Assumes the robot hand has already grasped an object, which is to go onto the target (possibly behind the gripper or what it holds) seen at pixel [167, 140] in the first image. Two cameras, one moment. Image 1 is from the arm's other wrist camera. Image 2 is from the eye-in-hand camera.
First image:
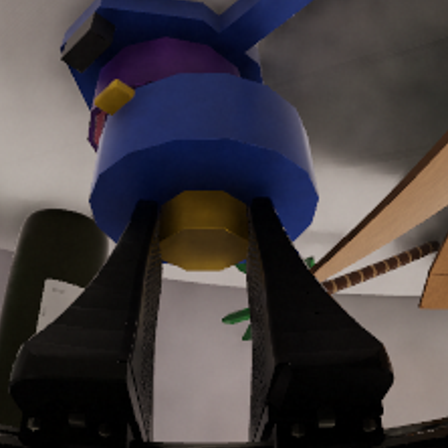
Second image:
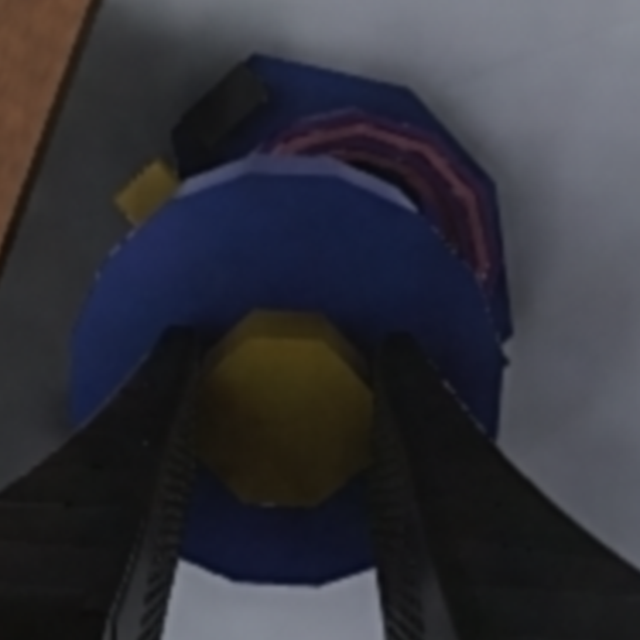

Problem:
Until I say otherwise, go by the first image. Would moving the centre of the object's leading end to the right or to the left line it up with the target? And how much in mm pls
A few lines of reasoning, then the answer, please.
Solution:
Leading end at (203, 151), target at (167, 140)
Gap along the axis ≈ 15.3 mm
Pushed straight on, it lands at (203, 118)
Its miss has a component of 35.3 px to the right
Scale that way ≈ 2.67 px/mm
Offset = 35.3 / 2.67 = 13.2 mm
=> 13.2 mm left

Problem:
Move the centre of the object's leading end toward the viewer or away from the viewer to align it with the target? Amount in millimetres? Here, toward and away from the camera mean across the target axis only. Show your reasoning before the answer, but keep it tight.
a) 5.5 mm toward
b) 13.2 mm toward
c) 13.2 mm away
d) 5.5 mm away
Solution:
The first image: leading end at (203, 151), target at (167, 140)
The second image: leading end at (285, 333), target at (353, 258)
Let g be the gap along the axis, d the offset away from the first image's camera, and s the offset to the right in the first image
s ≈ 13.2 mm
In the first image it looks 2.7 mm out along the axis: 0.76 g + 0.65 d - 0.03 s = 2.7
In the second image it looks 8.9 mm out along the axis: 0.23 g - 0.86 d - 0.45 s = 8.9
Solving: g = 15.3 mm, d = -13.2 mm
=> c
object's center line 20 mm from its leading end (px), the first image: (203, 198)
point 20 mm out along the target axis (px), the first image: (164, 182)
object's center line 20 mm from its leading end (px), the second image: (284, 372)
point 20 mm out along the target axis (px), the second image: (362, 281)
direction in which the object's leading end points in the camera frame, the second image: [0.03, -0.14, 0.99]
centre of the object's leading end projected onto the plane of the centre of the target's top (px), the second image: (285, 310)
